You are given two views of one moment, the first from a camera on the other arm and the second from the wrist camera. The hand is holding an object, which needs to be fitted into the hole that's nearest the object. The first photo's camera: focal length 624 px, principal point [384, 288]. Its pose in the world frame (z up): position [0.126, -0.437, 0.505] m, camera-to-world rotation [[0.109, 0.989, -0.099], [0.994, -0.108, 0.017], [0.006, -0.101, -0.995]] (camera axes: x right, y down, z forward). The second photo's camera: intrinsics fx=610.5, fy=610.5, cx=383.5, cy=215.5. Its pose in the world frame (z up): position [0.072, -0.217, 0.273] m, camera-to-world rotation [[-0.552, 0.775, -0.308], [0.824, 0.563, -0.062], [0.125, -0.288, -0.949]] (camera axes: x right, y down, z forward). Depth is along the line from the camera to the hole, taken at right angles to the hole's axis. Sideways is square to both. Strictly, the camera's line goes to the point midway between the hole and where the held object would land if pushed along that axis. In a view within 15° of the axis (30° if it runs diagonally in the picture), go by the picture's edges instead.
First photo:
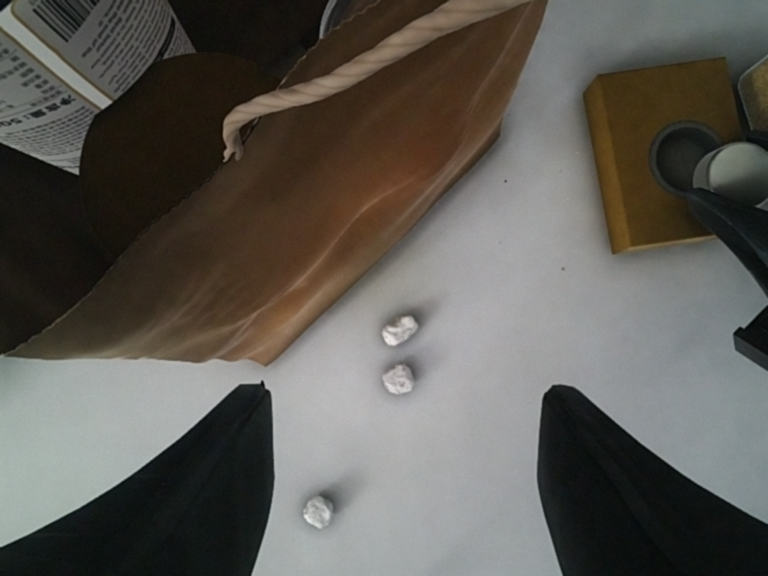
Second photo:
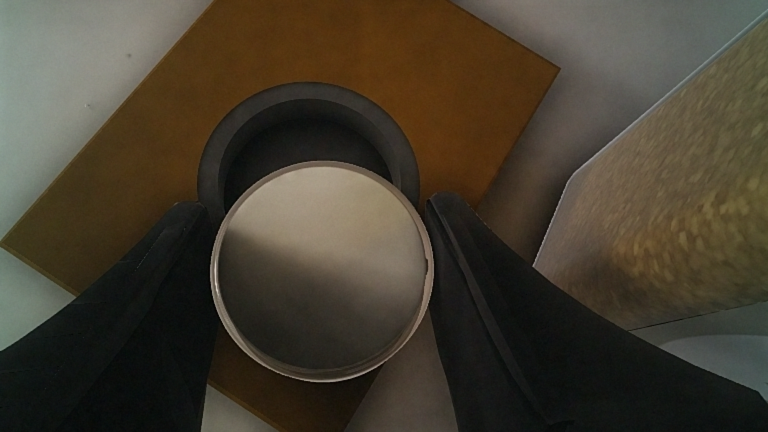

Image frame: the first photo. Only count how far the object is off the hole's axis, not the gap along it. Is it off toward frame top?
No

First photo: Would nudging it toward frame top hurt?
No

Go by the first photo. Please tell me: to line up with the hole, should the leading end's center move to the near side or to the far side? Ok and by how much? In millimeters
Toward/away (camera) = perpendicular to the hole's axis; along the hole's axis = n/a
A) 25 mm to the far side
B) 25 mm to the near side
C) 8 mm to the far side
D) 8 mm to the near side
D

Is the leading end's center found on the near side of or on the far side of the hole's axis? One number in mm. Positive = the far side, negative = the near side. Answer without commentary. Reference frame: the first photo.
+8

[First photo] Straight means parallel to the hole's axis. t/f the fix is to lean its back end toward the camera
false

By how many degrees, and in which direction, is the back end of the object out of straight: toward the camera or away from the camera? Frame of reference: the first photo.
3.3°, toward the camera
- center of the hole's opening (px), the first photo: [689, 159]
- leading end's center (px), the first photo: [727, 182]
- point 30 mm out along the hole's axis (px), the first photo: [716, 142]
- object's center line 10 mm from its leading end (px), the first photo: [736, 178]
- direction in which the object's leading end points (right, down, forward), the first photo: [0.03, 0.04, 1.00]
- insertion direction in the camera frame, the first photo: [-0.01, 0.10, 0.99]
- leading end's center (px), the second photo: [325, 279]
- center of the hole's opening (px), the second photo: [311, 180]
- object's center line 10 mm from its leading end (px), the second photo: [324, 270]
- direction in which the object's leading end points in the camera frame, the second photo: [-0.06, 0.27, 0.96]
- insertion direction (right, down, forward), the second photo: [-0.12, 0.29, 0.95]
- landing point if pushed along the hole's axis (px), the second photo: [324, 286]
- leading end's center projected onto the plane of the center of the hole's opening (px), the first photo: [720, 185]
